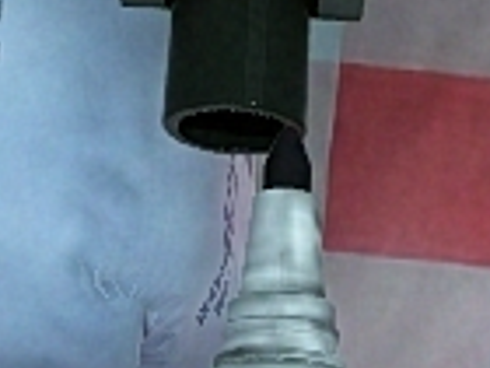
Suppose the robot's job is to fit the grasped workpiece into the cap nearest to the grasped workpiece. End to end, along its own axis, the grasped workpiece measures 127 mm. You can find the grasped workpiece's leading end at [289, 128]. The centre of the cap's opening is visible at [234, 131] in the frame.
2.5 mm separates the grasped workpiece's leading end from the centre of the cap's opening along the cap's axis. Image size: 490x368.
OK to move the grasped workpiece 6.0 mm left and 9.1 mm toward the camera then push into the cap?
Not yet. That move goes the wrong way. Move the grasped workpiece 6.0 mm left and 9.1 mm away from the camera. Then slide it straight in.
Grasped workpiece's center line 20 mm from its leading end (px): [281, 315]
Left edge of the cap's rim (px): [177, 127]
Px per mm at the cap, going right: 8.9
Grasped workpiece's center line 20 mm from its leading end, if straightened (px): [279, 315]
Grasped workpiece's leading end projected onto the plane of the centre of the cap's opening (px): [290, 105]
